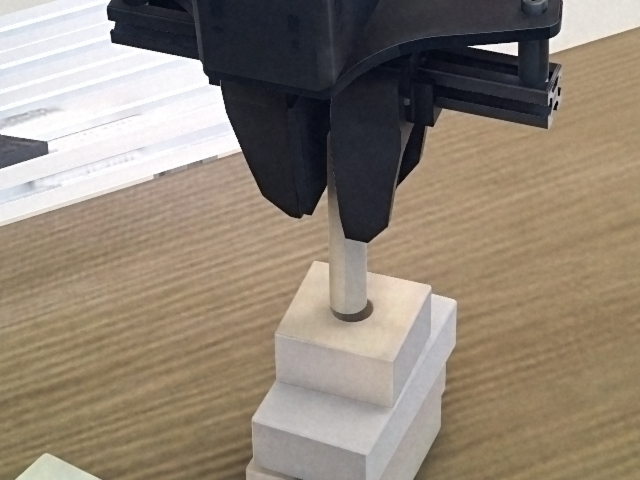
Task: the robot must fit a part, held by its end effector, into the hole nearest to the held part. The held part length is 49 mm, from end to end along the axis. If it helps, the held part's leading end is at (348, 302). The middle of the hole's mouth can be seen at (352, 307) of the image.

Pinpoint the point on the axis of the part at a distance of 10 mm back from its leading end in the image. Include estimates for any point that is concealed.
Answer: (347, 269)

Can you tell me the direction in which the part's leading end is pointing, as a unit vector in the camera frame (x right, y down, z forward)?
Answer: [0.02, 0.79, 0.62]

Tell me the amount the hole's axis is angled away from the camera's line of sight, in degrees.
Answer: 50

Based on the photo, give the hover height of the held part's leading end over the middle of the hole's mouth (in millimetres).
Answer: 2.8

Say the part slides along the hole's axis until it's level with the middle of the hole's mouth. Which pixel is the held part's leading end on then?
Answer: (348, 311)

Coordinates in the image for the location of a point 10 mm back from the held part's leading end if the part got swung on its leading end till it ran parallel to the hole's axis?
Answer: (347, 269)

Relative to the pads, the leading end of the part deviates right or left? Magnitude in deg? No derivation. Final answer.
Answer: 0°

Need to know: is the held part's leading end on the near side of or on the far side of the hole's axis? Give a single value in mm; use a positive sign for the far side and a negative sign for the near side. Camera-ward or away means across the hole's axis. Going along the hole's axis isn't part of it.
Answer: -1.4

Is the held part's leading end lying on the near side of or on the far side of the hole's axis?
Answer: Near side
